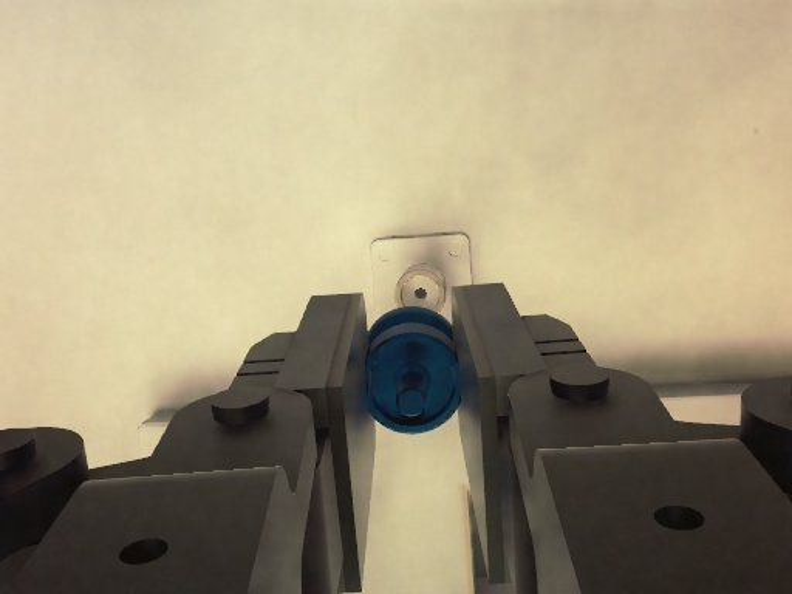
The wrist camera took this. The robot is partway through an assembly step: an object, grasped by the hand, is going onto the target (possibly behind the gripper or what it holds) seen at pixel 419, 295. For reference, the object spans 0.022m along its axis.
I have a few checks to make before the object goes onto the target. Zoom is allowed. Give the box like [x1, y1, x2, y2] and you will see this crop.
[290, 200, 550, 460]
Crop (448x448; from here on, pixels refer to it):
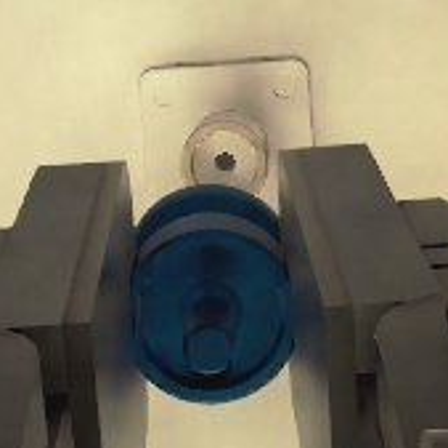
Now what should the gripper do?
Tilt the object's back end 3.5° left and 6.8° up in the image, pivoting on its leading end. Move the object 7 mm up in the image. Then guide it straight on.
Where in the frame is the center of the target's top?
[223, 165]
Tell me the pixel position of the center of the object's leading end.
[211, 263]
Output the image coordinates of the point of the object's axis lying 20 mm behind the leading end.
[211, 339]
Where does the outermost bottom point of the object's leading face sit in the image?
[211, 344]
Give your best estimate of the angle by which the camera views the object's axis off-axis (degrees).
15.6°
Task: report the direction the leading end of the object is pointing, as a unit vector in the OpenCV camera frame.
[0.02, -0.21, 0.98]
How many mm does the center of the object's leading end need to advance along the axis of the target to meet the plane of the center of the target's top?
Can't tell exactly from nearly end-on: roughly 2 to 17 mm. A look from the side would settle it.
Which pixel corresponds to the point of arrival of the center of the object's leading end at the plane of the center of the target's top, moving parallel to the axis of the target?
[219, 241]
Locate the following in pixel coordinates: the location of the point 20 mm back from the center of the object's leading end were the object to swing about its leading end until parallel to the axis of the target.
[194, 306]
